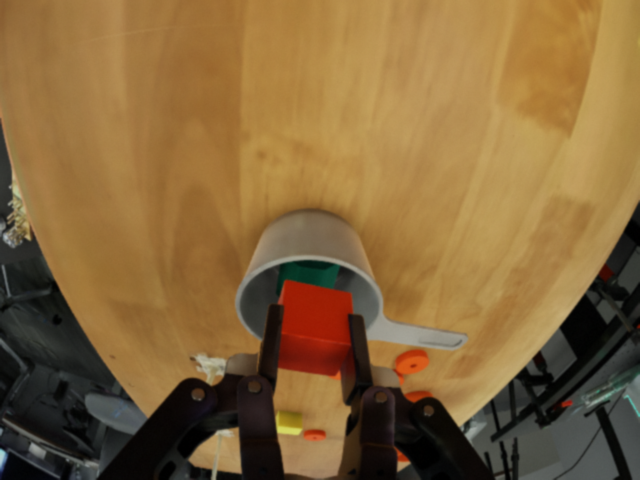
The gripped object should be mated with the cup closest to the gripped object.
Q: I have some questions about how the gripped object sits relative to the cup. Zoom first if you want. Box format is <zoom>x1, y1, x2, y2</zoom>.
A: <zoom>160, 120, 460, 420</zoom>
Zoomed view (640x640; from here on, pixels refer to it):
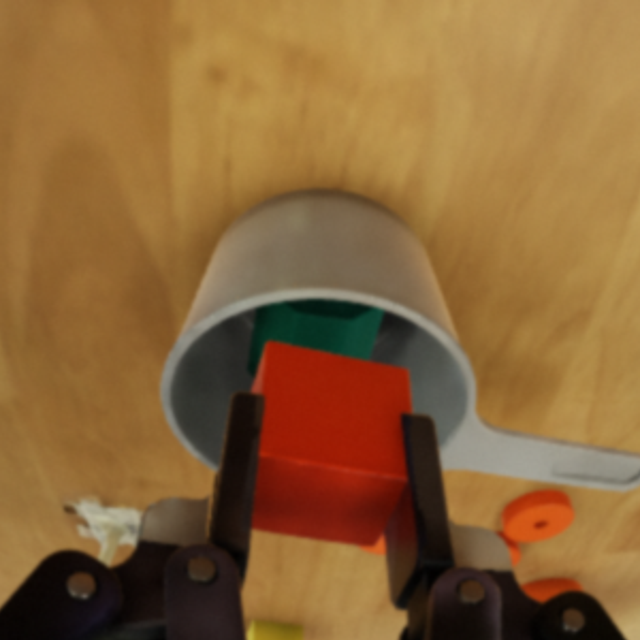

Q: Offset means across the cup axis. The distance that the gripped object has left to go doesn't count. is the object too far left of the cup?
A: no

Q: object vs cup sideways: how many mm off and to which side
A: 1.3 mm, right

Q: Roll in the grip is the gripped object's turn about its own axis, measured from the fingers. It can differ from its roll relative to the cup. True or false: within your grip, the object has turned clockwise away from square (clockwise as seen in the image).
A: True

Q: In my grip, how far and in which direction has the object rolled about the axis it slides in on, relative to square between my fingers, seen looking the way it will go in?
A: 5° clockwise

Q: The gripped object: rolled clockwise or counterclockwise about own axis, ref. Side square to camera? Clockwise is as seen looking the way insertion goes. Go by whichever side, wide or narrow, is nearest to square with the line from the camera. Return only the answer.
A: clockwise

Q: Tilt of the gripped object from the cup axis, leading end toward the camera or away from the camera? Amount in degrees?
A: away, 1°

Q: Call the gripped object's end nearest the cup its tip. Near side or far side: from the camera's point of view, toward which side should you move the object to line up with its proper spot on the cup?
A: Far side
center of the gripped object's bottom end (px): x=323, y=393
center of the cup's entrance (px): x=318, y=413
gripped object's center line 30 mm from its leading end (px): x=321, y=496
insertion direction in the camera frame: [-0.01, -0.58, 0.81]
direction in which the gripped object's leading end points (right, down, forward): [-0.01, -0.57, 0.82]
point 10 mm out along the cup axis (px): x=317, y=442
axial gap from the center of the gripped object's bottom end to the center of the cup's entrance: 10.9 mm
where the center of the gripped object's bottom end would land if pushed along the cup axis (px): x=323, y=361
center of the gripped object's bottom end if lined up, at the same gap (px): x=317, y=444
